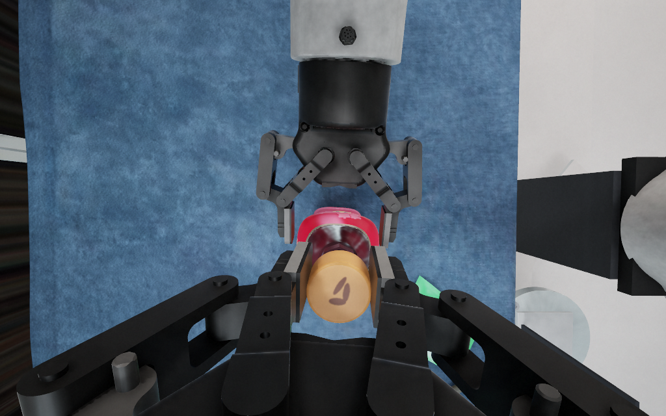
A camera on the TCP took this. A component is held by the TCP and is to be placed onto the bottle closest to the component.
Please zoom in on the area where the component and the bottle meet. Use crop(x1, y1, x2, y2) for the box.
crop(280, 210, 390, 320)
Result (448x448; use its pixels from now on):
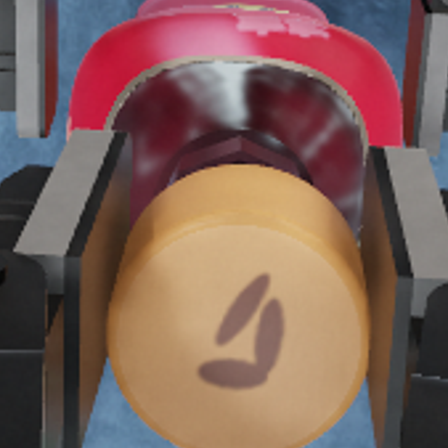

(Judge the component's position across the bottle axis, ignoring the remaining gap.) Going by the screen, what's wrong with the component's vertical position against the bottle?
It's high

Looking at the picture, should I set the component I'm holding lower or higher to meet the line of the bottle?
lower

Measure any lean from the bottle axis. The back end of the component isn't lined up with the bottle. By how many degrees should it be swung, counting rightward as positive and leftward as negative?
+2°

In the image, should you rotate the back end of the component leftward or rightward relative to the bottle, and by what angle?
Rightward, 2°

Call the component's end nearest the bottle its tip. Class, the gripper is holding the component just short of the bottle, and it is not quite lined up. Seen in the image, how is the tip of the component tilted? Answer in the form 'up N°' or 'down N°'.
up 7°
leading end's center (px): (241, 280)
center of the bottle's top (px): (236, 234)
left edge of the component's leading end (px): (120, 279)
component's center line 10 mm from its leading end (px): (239, 313)
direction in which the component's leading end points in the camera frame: [0.04, -0.16, 0.99]
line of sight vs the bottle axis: 13 degrees

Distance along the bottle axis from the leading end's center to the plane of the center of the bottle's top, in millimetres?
Hard to tell when looking along the axis: roughly 23 to 43 mm. A look from the side would help.
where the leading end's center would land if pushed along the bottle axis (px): (238, 230)
